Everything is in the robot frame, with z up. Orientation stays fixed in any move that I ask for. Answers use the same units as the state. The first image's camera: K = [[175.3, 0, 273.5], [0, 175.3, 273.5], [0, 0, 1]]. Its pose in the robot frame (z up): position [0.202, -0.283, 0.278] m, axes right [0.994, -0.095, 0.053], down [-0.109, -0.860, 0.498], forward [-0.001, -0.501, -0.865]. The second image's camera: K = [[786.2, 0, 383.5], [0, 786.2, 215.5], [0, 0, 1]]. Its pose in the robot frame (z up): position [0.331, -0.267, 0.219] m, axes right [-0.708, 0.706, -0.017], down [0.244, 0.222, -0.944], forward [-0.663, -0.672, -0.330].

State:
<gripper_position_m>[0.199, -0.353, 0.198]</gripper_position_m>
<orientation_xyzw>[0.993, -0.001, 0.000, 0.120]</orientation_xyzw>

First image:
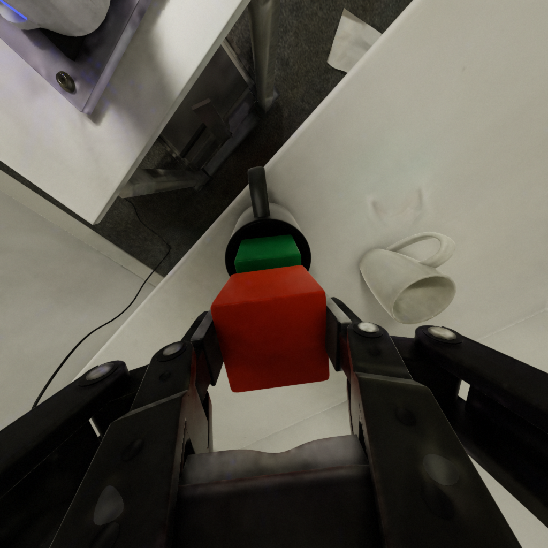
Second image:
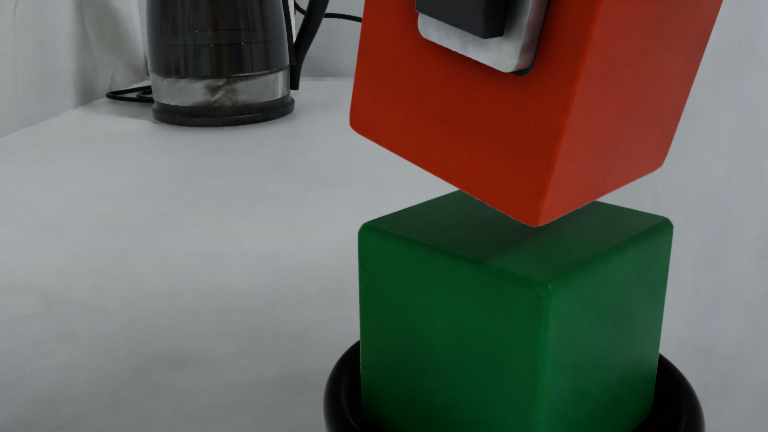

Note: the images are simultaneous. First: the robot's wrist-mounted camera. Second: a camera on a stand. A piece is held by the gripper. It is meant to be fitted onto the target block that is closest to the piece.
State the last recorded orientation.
[0.993, -0.001, 0.000, 0.120]
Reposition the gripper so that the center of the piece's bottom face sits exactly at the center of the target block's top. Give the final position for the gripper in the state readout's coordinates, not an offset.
[0.199, -0.350, 0.183]
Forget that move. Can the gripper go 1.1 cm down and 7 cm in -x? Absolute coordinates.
[0.129, -0.353, 0.187]
